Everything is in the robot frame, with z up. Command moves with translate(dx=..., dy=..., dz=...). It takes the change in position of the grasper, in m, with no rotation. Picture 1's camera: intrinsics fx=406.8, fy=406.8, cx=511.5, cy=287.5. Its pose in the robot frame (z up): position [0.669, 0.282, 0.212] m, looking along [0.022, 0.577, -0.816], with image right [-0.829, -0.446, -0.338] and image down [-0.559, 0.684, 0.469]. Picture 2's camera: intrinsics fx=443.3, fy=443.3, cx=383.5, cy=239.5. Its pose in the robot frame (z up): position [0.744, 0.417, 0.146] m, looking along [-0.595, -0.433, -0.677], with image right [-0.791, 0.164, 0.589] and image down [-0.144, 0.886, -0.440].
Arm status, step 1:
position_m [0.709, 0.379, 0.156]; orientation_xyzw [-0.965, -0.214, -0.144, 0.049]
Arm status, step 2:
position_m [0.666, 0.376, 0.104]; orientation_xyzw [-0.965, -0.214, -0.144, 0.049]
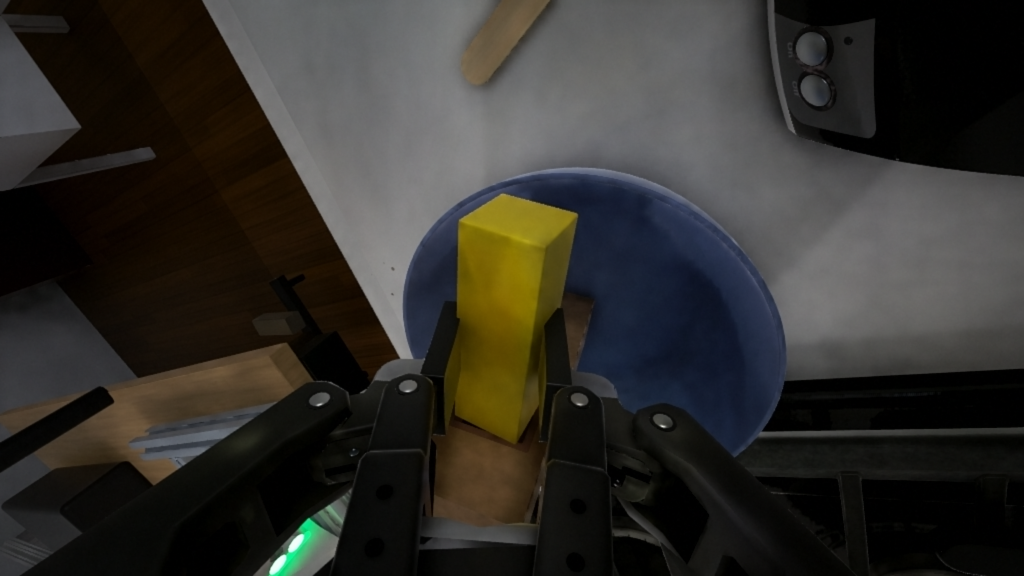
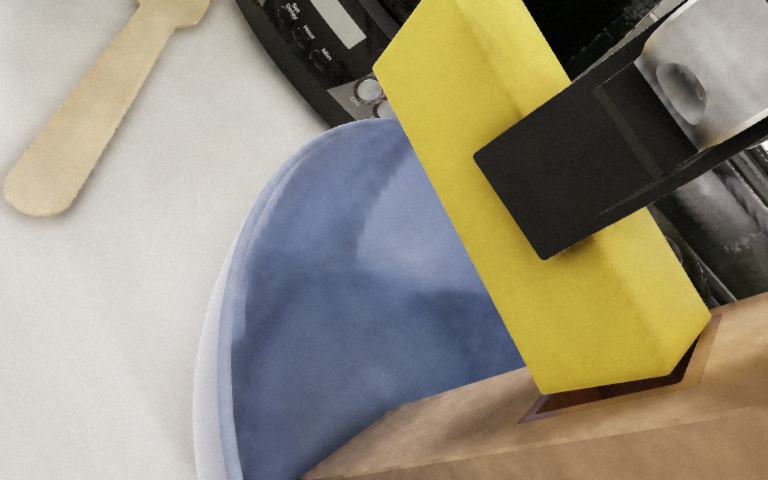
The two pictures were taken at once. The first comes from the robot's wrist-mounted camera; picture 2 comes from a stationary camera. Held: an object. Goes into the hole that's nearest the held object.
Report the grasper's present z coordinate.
0.104 m
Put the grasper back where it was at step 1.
translate(dx=0.043, dy=0.003, dz=0.052)
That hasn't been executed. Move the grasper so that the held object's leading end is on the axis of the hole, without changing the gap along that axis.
translate(dx=0.001, dy=0.000, dz=-0.002)
